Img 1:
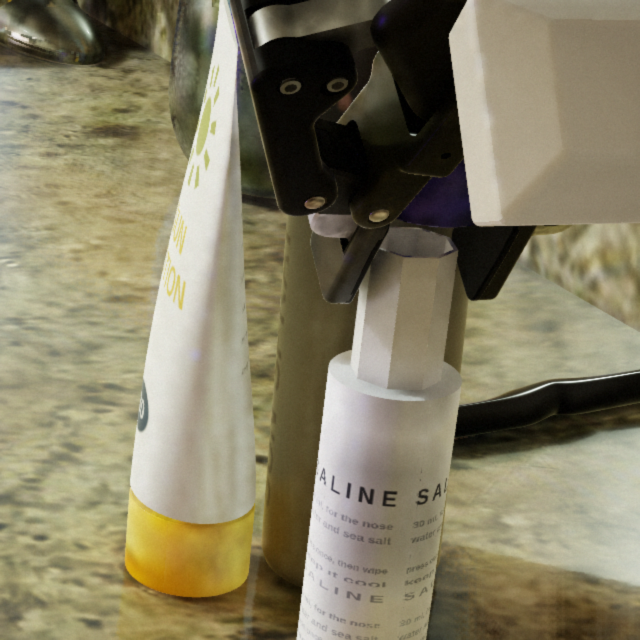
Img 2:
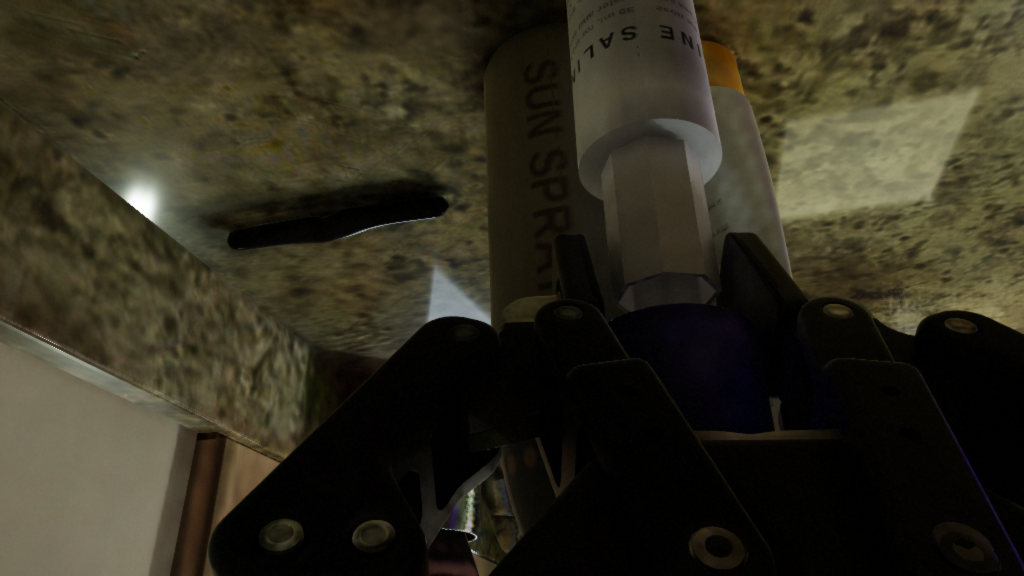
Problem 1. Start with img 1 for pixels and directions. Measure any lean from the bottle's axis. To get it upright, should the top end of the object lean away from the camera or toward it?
away
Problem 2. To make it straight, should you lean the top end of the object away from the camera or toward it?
away
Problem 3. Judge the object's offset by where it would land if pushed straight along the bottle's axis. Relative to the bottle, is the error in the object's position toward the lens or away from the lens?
Toward the lens
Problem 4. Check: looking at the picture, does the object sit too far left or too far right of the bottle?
Too far right
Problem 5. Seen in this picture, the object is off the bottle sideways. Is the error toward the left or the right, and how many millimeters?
Toward the right, 1.6 mm
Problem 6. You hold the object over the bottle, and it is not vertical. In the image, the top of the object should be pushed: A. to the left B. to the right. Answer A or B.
A
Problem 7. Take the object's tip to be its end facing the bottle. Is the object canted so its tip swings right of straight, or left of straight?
Left
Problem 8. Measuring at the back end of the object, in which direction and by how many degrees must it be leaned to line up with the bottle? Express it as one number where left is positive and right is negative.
+3°
